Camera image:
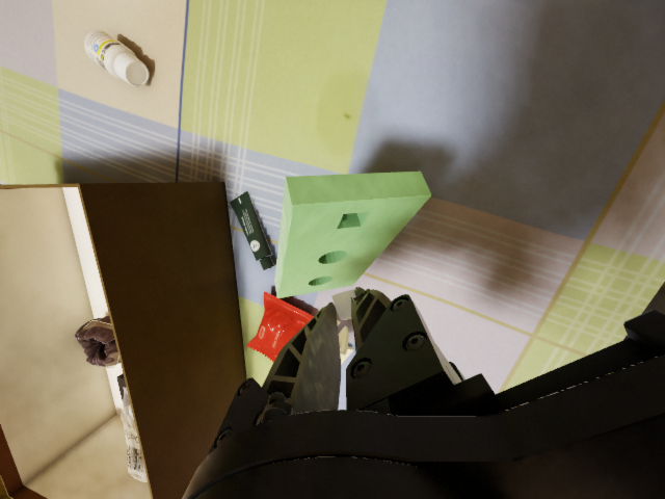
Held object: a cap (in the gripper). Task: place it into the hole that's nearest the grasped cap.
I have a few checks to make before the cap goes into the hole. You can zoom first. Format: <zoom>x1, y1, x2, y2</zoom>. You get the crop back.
<zoom>270, 230, 380, 340</zoom>
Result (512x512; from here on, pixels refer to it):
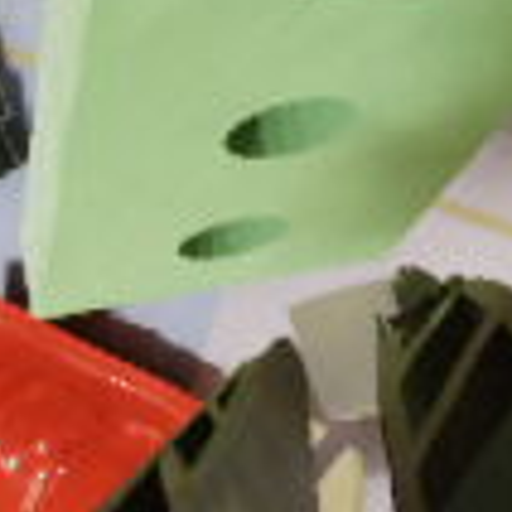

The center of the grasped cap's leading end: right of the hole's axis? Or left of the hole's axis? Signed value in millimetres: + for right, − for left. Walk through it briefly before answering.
Leading end at [349, 293], hole at [292, 129]
Gap along the axis ≈ 21.4 mm
Pushed straight in, it lands at [305, 130]
Its miss has a component of 12.2 px right
Scale that way ≈ 8.04 px/mm
Offset = 12.2 / 8.04 = 1.5 mm
=> 1.5

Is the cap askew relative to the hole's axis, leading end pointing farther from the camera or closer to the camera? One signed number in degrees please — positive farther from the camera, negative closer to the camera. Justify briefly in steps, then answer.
If it were straight, the cap would be seen about 76° from end-on
It's seen about 84° from end-on
Its rear end leans 84 - 76 = 8° farther from the camera, so its leading end points closer to the camera
=> -8

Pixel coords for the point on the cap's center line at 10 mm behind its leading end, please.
[371, 377]

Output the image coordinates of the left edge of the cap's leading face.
[285, 309]

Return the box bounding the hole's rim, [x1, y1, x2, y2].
[223, 97, 360, 158]

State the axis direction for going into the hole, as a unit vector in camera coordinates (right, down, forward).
[-0.24, -0.89, 0.39]

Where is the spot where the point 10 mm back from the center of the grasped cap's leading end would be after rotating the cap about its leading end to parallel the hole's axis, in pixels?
[371, 375]

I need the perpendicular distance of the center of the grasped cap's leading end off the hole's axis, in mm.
2.2

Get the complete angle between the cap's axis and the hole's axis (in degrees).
8
